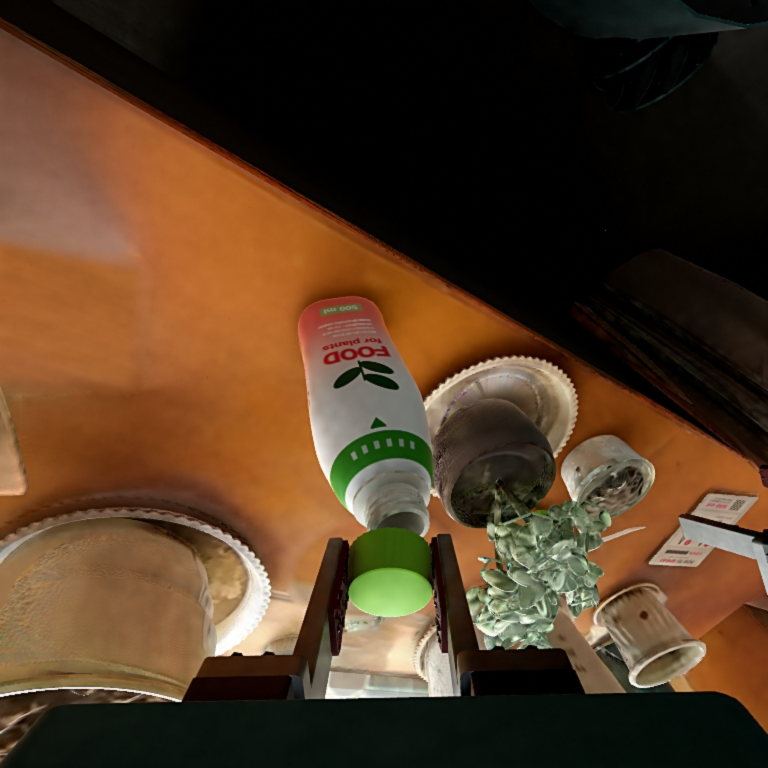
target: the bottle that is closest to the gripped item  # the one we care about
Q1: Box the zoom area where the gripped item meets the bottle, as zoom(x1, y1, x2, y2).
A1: zoom(290, 480, 470, 660)
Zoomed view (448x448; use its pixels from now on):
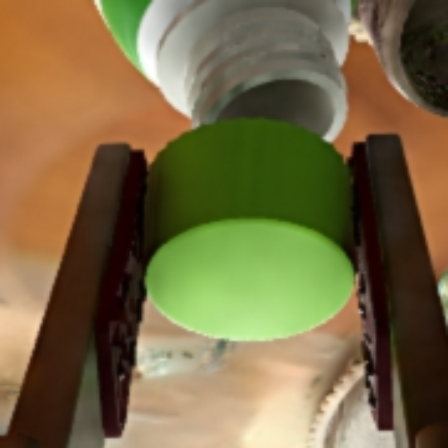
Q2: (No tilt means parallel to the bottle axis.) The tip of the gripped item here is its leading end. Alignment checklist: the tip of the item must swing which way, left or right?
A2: left
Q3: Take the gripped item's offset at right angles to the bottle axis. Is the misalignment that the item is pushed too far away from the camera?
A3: No
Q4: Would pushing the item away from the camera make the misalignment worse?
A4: No
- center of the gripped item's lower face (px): (248, 185)
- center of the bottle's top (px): (274, 123)
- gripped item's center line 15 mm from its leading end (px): (249, 275)
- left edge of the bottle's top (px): (201, 146)
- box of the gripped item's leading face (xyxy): [145, 117, 351, 247]
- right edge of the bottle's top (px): (347, 101)
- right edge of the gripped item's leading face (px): (350, 172)
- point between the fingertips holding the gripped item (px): (250, 190)
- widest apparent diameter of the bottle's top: 151 px
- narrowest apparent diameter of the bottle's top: 97 px
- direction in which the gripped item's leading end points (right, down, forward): [0.00, -0.55, 0.83]
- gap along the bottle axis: 11.9 mm
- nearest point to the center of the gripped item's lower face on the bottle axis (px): (293, 184)
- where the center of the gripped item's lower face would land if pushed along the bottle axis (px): (232, 124)
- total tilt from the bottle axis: 12.2 degrees
